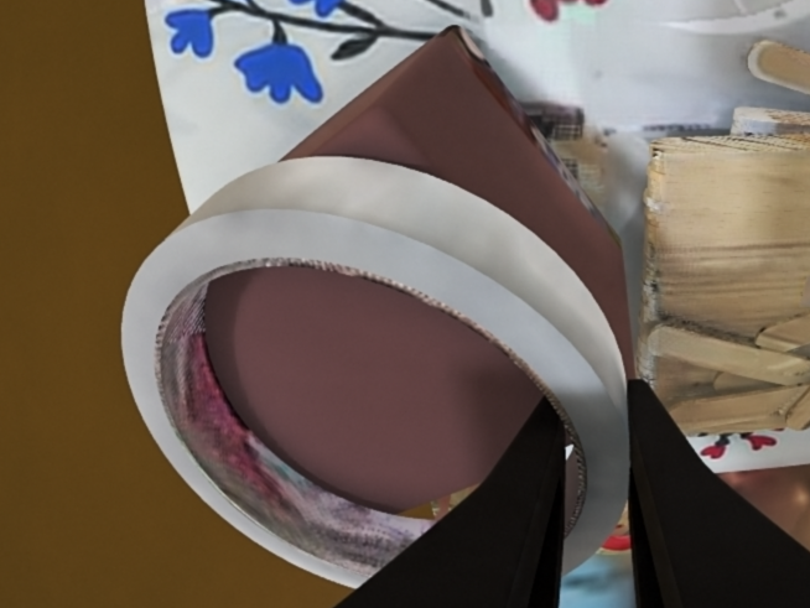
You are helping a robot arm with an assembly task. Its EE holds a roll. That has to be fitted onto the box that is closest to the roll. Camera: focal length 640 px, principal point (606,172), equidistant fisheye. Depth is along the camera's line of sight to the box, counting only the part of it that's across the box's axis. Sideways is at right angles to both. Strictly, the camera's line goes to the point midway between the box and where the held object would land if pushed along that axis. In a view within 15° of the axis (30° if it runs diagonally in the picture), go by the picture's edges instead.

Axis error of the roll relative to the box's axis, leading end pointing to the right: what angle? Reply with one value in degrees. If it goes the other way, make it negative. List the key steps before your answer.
Leading end at (381,396)
10 mm back along its center line: (367,432)
If it were straight, that would be at (368,433)
The difference has a component of 0.9 px to the left
At about 5.48 px/mm, that's 0.9 / 5.48 = 0.2 mm
Its rear end leans asin(0.2 / 10) = 1° that way, so its leading end points to the right
So: 1
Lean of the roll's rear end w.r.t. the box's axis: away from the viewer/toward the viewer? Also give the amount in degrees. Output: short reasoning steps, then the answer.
If it were straight, the roll would be seen about 48° from end-on
It's seen about 48° from end-on
Its rear end leans 48 - 48 = 0°
So: 0 deg
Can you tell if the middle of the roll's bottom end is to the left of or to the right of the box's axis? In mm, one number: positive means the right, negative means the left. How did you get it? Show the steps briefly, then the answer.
Leading end at (381,396), box at (359,378)
Gap along the axis ≈ 2.5 mm
Pushed straight on, it lands at (384,387)
Its miss has a component of 26.3 px to the right
Scale that way ≈ 5.07 px/mm
Offset = 26.3 / 5.07 = 5.2 mm
So: 5.2
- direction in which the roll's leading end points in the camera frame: [-0.02, -0.40, 0.91]
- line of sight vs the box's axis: 47 deg
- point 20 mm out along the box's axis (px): (330,453)
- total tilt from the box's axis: 1 deg
